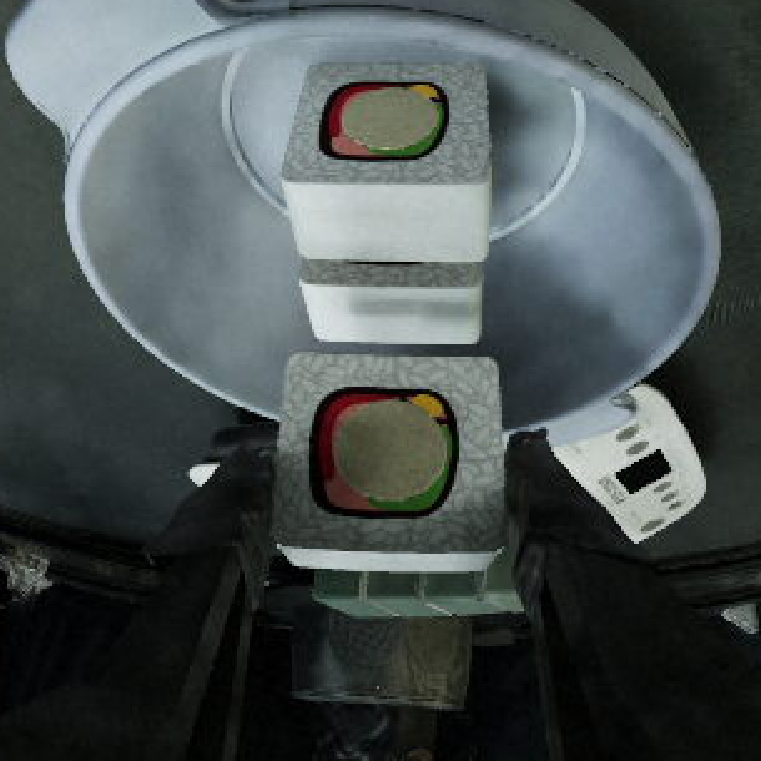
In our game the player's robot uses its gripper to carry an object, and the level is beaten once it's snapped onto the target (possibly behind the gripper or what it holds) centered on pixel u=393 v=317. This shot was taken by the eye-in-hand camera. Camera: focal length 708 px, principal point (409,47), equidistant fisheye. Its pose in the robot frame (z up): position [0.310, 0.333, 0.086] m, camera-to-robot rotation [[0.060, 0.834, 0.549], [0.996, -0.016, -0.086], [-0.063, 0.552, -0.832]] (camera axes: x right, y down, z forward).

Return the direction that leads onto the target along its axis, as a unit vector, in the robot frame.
[0.00, 0.00, -1.00]
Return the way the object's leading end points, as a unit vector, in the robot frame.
[-0.10, -0.05, -0.99]
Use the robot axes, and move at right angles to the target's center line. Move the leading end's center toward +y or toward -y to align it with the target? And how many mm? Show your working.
Move to the right ≈ 0.8 mm, along [0.13, 0.99, 0.00]
Move further from the camera ≈ 15.8 mm, along [0.99, -0.13, 0.00]
y: 0.8 × 0.99 + 15.8 × -0.13 = -1.3 mm
So: -y, 1.3 mm
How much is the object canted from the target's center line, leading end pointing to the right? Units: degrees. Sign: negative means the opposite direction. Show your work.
Leading end at (392,280)
50 mm back along its center line: (385,537)
If it were straight, that would be at (367,529)
The difference has a component of 18.9 px to the right
At about 6.53 px/mm, that's 18.9 / 6.53 = 2.9 mm
Its rear end leans asin(2.9 / 50) = 3° that way, so its leading end points to the left
So: -3
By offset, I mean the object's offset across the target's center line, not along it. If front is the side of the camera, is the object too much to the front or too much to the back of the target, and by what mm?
Too much to the front, 15.8 mm.
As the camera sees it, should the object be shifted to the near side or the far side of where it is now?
the far side
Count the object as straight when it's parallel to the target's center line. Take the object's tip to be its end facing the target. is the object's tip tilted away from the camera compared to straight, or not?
no
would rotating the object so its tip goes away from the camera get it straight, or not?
yes
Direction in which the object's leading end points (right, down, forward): [0.01, -0.63, 0.78]
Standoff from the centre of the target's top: 2.1 mm
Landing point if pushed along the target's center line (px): (393,272)
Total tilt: 6°
